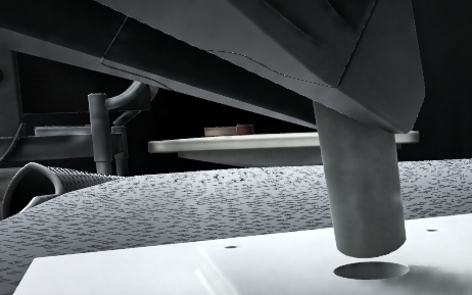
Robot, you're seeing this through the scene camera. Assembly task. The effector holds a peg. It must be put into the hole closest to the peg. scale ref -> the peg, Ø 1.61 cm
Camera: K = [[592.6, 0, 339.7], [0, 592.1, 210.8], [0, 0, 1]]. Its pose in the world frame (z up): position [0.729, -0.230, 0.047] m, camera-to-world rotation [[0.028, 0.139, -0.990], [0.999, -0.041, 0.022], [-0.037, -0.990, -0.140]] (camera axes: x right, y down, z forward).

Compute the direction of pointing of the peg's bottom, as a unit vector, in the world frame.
[-0.24, 0.11, -0.96]
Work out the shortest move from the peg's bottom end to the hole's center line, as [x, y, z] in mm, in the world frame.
[0.5, -0.2, 0.0]
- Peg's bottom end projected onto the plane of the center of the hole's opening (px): [372, 269]
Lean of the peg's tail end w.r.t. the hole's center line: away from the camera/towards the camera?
Towards
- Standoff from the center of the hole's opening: 6.2 mm
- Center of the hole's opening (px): [371, 269]
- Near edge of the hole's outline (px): [371, 279]
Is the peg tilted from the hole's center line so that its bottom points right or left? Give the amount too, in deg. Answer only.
Right, 5.5 deg
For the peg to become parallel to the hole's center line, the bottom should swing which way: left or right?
Left
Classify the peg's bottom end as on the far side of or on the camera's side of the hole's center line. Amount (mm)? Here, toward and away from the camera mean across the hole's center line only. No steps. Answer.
Far side, 0.5 mm
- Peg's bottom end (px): [371, 242]
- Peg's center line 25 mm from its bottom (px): [356, 138]
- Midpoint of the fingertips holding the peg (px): [367, 117]
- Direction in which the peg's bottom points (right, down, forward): [0.14, 0.91, 0.38]
